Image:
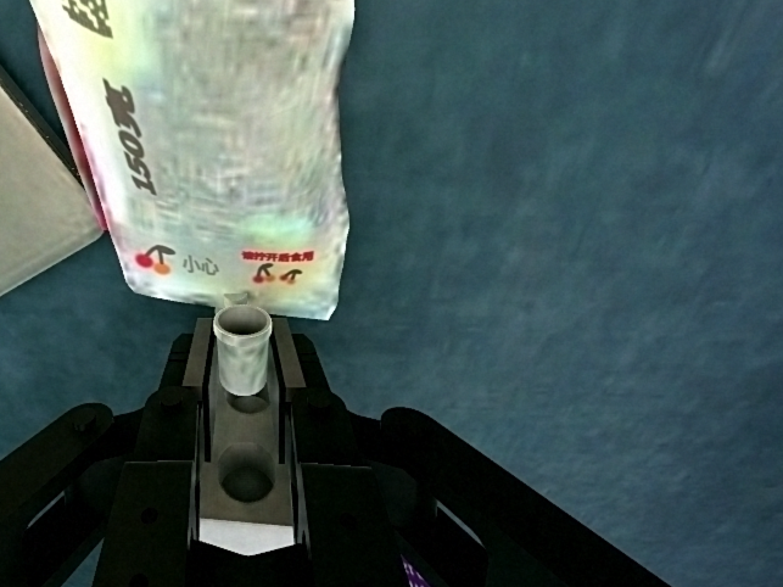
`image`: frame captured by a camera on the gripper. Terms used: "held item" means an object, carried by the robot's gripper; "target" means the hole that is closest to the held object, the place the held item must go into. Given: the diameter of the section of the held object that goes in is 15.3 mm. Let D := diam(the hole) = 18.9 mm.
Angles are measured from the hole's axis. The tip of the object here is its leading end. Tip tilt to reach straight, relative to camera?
7° away from the camera.

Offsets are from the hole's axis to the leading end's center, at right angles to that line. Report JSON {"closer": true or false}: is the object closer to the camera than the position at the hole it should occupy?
{"closer": false}

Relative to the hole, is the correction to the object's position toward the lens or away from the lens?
Toward the lens
